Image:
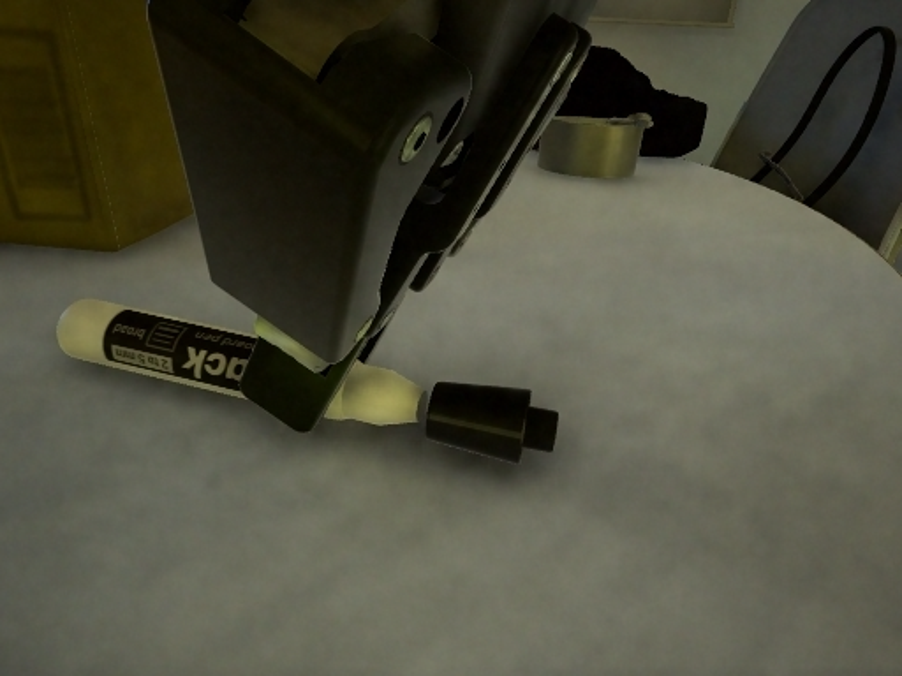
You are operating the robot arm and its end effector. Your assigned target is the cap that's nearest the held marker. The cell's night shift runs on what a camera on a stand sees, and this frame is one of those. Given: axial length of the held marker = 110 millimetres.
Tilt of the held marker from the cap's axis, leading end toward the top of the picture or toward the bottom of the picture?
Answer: down
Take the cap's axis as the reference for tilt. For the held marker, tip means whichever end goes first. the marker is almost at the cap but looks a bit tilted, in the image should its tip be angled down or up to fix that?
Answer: its tip should be angled up.
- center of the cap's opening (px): (434, 410)
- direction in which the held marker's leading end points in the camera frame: [0.95, 0.18, -0.26]
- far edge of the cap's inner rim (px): (439, 411)
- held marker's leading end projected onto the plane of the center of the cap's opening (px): (435, 408)
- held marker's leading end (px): (422, 406)
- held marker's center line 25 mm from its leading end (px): (333, 385)
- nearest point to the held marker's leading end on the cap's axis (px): (421, 408)
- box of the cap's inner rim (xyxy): [427, 382, 441, 439]
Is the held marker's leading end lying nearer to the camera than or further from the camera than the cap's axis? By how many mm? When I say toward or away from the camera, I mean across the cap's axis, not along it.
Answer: Hard to tell from this view: probably between 1 mm nearer and 9 mm further. I'd look again from closer, or from another side.
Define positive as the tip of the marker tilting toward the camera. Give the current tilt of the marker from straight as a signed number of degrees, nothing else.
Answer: 4
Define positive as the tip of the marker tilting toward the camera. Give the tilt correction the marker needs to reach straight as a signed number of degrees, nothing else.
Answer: -4
